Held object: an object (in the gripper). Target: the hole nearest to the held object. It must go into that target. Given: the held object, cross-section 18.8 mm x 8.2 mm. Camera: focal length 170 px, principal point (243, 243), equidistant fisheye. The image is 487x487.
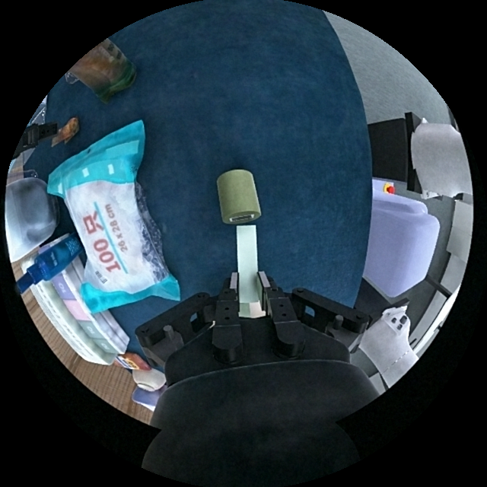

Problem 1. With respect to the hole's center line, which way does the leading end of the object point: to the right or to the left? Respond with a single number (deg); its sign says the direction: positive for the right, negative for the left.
+8
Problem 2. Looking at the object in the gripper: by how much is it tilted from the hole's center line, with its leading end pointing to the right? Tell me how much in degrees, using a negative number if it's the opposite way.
+8
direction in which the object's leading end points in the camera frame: [-0.04, -0.99, 0.14]
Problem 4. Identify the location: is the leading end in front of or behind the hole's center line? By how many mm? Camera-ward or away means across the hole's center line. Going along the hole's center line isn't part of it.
Can't tell exactly from this view: probably between 2 mm in front and 12 mm behind. A closer look or another angle would help.
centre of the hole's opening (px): (241, 218)
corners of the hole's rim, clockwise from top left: (231, 218), (252, 214), (251, 217), (232, 221)
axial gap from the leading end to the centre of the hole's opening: 9 mm
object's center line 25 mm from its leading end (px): (247, 251)
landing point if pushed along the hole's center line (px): (244, 218)
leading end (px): (246, 226)
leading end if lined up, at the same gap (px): (243, 226)
